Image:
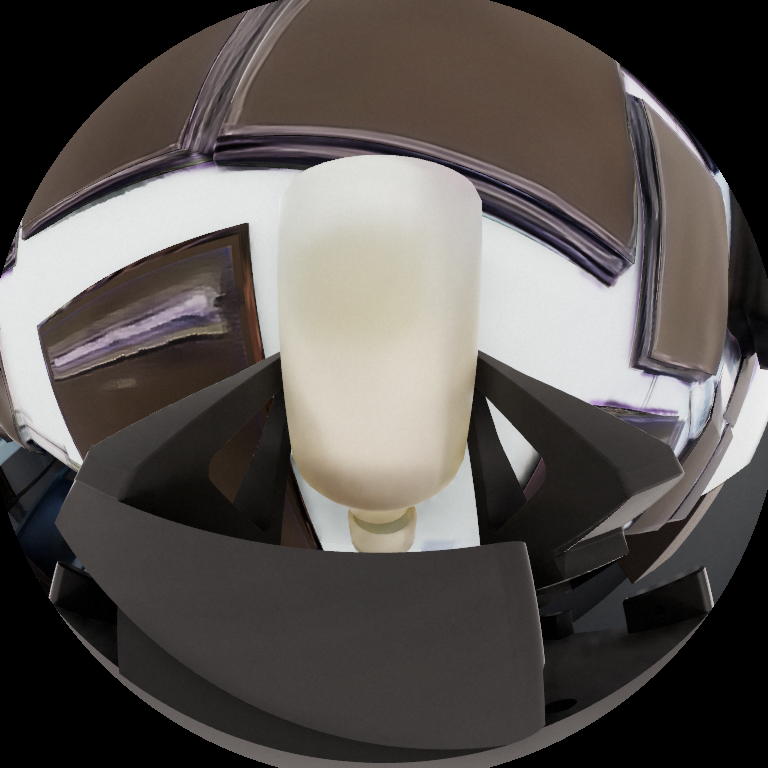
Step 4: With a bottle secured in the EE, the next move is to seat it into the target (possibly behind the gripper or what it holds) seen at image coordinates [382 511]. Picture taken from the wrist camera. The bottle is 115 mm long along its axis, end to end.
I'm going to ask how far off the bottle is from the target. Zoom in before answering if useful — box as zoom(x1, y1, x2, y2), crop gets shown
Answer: zoom(180, 270, 540, 630)
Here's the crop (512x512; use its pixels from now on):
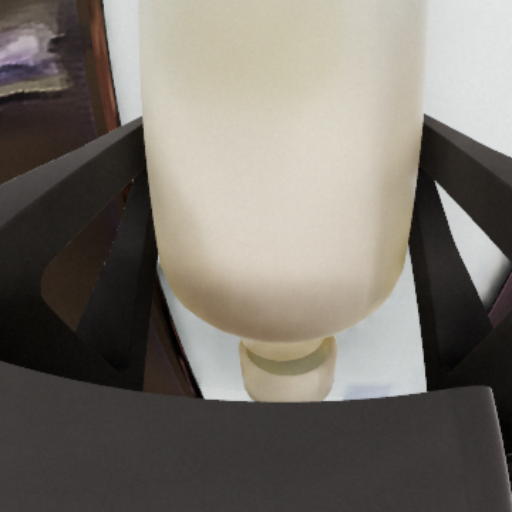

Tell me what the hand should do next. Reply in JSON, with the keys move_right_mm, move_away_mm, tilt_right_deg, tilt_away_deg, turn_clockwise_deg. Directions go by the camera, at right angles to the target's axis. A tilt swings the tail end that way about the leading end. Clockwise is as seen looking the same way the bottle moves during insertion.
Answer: {"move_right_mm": 1.8, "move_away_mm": -0.2, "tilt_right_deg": -1, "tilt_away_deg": -1, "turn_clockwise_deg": 0}

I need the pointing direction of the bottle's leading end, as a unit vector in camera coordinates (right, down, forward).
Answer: [-0.01, 0.94, 0.34]

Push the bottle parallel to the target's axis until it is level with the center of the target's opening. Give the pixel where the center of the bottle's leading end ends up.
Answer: (282, 342)

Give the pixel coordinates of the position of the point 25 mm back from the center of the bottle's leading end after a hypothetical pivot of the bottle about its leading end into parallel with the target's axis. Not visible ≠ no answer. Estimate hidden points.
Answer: (281, 262)
